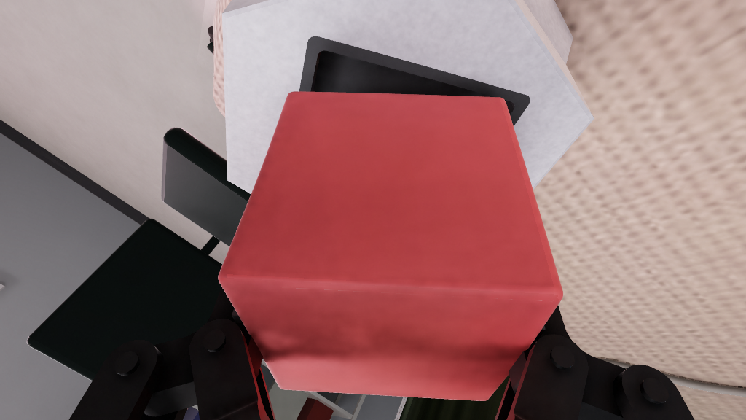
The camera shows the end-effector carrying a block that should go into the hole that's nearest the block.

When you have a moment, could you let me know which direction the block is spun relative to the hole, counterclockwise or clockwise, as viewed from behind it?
Counterclockwise

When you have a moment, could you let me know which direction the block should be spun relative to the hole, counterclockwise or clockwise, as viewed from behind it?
Clockwise

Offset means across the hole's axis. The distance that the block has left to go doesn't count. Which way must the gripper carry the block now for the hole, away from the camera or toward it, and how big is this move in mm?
Away from the camera, 6.3 mm.

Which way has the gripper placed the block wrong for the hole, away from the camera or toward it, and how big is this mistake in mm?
Toward the camera, 6.3 mm.

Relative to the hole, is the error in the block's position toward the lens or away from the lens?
Toward the lens
